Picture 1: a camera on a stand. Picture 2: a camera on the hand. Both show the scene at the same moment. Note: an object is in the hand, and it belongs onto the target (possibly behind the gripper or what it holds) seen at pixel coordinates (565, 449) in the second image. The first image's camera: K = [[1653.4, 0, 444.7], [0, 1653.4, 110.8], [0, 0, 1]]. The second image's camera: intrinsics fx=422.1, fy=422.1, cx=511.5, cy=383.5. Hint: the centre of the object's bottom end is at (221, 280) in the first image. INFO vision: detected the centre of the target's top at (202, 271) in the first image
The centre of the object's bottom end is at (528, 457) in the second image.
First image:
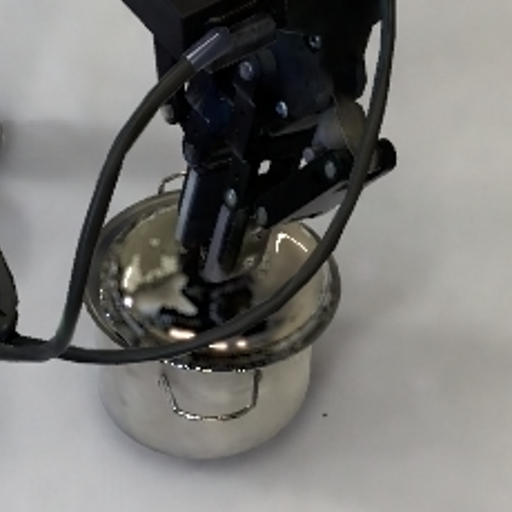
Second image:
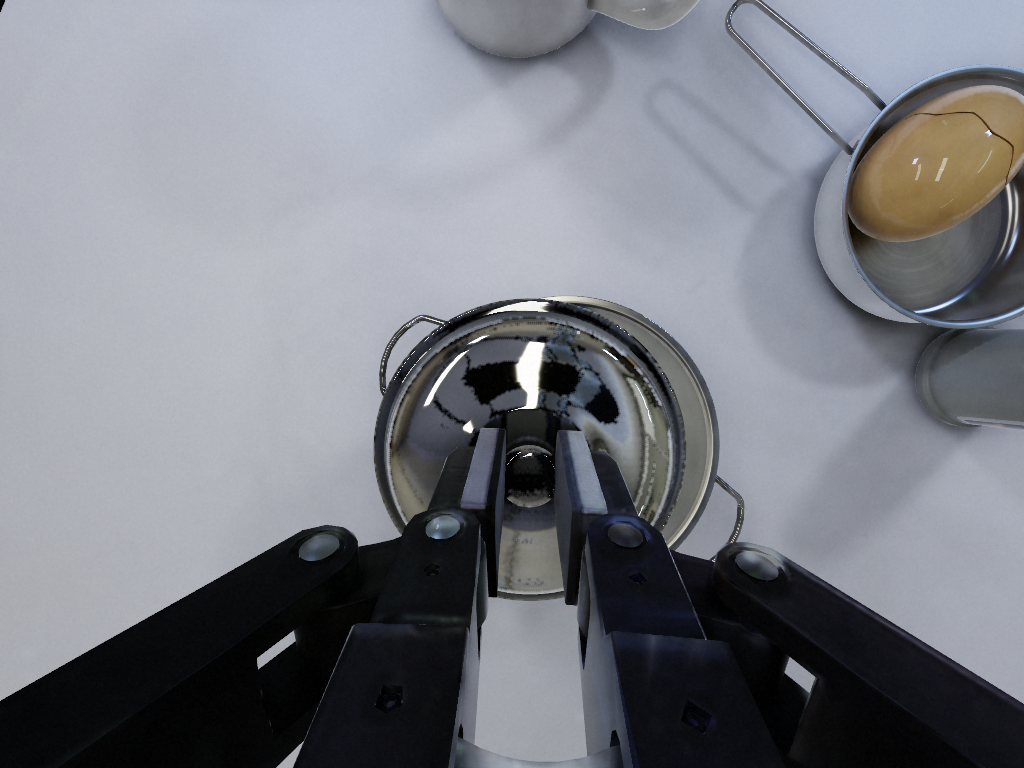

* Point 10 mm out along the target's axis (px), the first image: (201, 255)
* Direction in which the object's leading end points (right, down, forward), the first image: [-0.13, 0.76, 0.64]
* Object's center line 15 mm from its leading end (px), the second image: (529, 474)
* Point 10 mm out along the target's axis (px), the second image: (569, 457)
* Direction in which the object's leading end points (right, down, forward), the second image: [0.03, -0.14, 0.99]
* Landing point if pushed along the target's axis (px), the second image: (528, 453)
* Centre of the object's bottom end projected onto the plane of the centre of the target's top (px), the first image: (221, 288)
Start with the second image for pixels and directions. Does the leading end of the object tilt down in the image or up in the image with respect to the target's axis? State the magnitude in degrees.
Up, 3°
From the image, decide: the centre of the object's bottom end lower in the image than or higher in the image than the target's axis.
Lower
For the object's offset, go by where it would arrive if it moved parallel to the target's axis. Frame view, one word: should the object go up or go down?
up
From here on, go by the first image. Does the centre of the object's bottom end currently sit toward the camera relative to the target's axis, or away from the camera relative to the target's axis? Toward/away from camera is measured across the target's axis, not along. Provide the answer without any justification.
Toward
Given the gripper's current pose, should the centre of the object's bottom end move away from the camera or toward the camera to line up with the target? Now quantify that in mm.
Away, 9.3 mm
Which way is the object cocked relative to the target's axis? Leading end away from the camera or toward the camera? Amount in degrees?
Toward, 2°
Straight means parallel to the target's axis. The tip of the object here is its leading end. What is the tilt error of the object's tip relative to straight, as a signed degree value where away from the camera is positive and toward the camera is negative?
-2°
